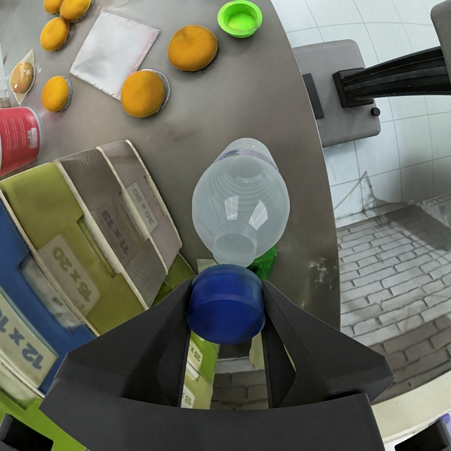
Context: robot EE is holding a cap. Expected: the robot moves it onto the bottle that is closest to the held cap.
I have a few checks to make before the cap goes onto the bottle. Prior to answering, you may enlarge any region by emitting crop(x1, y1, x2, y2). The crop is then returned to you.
crop(150, 210, 320, 380)
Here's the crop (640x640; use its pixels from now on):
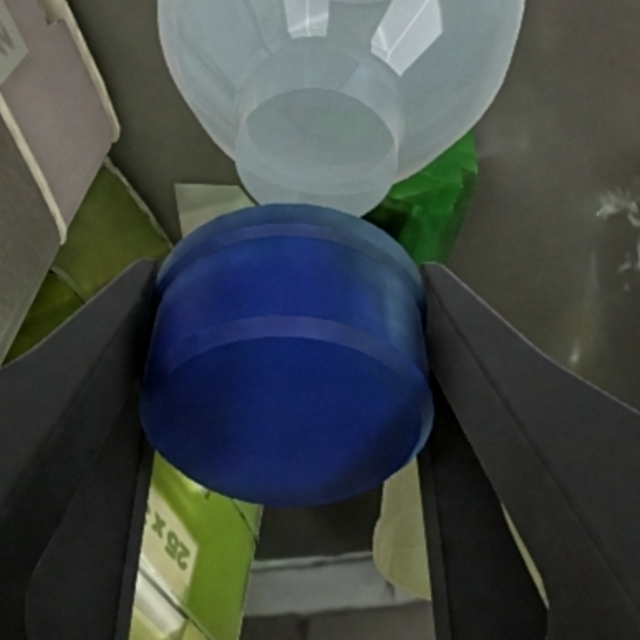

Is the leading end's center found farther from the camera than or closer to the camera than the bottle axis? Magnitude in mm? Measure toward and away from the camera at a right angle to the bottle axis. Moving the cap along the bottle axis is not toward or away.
3 mm farther

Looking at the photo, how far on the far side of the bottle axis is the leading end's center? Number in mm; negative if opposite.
3

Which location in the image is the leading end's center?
(289, 313)

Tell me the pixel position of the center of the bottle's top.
(315, 160)

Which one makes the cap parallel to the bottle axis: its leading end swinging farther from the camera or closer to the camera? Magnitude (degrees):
1° closer

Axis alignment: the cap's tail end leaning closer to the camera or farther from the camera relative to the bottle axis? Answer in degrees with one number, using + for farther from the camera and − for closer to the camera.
-1

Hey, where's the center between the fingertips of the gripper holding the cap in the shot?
(288, 298)

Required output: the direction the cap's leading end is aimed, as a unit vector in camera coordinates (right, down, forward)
[0.03, -0.43, 0.90]

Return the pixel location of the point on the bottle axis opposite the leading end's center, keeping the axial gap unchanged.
(294, 299)

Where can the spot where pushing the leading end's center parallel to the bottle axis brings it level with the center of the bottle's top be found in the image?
(311, 173)

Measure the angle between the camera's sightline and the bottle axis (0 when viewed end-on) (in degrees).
33

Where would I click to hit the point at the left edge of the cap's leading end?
(152, 298)

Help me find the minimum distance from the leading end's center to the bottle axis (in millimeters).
3
